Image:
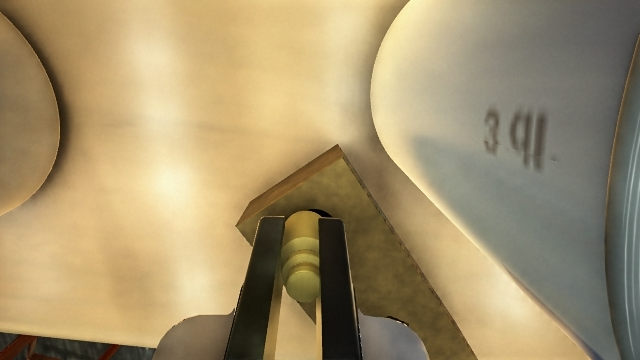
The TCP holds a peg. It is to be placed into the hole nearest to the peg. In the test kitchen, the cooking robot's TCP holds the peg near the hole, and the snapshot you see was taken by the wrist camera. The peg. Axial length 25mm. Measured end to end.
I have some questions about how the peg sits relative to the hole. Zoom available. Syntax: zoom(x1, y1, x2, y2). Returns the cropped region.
zoom(240, 160, 380, 300)
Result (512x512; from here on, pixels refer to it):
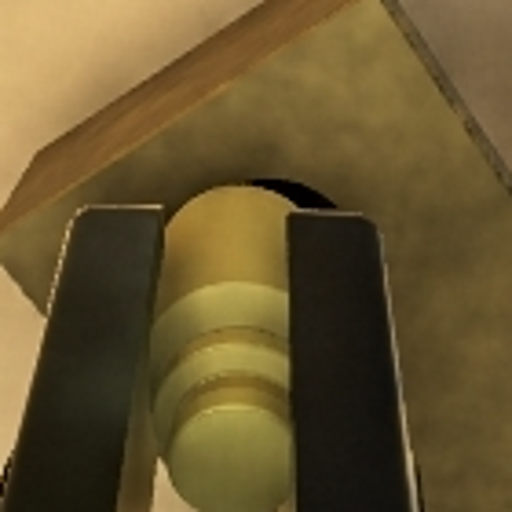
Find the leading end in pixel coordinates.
(240, 256)
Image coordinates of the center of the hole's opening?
(271, 265)
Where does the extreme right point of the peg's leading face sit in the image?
(324, 259)
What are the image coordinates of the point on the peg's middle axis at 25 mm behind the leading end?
(230, 457)
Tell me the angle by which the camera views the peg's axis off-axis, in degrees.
28 degrees
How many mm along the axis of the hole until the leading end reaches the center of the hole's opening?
3.1 mm
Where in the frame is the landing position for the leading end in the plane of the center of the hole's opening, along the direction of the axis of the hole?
(242, 240)
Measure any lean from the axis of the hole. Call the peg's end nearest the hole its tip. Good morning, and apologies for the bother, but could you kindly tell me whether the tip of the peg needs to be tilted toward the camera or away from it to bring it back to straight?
Away
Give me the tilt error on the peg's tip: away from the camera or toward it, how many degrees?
Toward the camera, 3°
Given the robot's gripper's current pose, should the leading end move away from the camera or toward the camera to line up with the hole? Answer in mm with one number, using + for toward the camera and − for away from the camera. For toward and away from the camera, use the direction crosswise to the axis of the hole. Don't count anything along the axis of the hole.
-2.2
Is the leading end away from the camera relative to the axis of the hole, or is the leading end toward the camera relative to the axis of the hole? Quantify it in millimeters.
toward, 2.2 mm
